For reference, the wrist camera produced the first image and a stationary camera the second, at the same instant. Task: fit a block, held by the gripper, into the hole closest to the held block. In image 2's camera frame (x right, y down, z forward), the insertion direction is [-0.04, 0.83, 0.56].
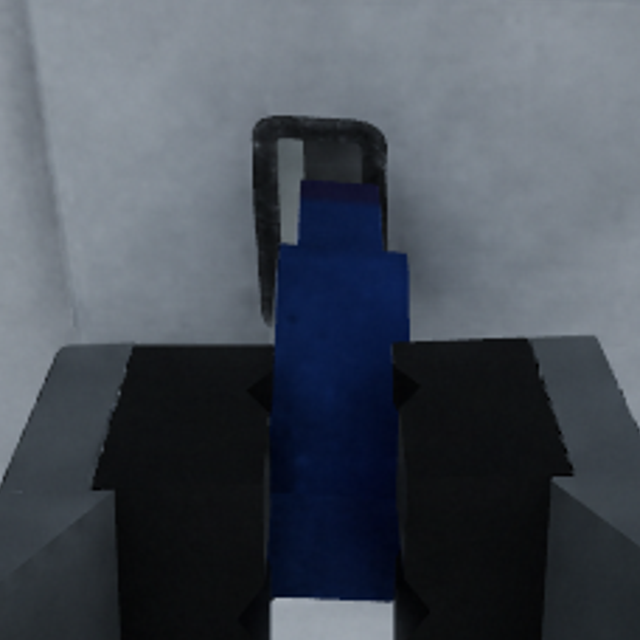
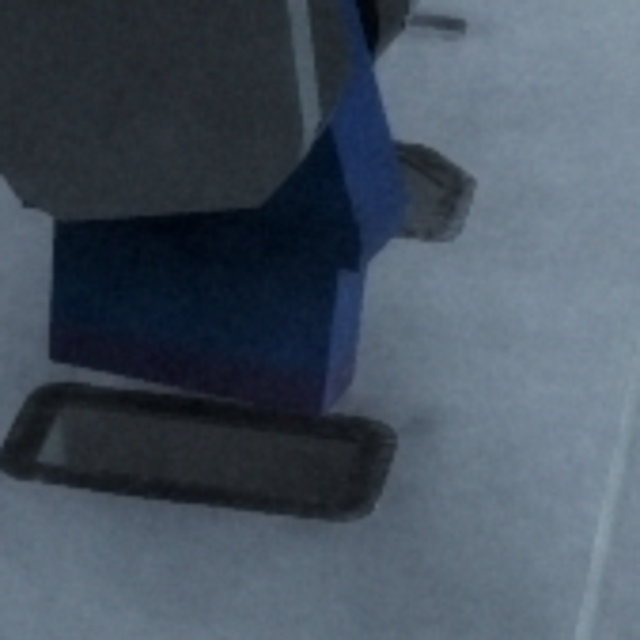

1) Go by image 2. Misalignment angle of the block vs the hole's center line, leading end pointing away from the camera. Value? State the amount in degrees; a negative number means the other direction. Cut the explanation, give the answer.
-9

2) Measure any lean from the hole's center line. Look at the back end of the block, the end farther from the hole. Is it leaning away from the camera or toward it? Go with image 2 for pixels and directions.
Away

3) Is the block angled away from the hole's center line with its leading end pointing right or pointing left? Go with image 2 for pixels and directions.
Left

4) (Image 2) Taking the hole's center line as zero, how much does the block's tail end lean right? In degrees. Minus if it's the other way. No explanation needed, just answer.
+4

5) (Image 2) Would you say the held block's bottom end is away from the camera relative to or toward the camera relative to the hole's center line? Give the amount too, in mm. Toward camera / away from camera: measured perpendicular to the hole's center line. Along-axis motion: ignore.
Away, 1.5 mm

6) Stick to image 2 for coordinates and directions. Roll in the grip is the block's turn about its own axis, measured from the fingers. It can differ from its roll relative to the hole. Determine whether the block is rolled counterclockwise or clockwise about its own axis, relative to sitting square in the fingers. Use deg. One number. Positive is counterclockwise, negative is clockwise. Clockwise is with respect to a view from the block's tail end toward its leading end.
-5

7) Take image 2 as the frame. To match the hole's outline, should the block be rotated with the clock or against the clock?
against

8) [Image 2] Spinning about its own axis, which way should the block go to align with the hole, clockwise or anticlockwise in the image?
It should go anticlockwise.

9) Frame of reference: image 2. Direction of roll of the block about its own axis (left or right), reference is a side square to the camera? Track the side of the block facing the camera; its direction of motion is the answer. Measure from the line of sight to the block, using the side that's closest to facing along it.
Left
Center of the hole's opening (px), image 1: (321,233)
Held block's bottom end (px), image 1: (328,267)
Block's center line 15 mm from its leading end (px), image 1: (330,405)
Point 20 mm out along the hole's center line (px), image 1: (273,401)
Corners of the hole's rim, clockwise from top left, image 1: (273,138), (360,143), (365,321), (285,315)
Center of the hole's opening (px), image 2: (197,449)
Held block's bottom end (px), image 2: (201,372)
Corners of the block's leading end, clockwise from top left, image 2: (46,361), (84,327), (354,382), (323,418)
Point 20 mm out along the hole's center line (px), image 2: (199,165)
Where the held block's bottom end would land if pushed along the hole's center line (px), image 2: (200,436)
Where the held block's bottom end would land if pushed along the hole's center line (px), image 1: (337,232)

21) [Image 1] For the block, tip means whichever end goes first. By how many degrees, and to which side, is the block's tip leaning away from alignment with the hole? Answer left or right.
10 degrees, left

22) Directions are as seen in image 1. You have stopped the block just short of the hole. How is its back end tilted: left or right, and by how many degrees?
Right, 10°
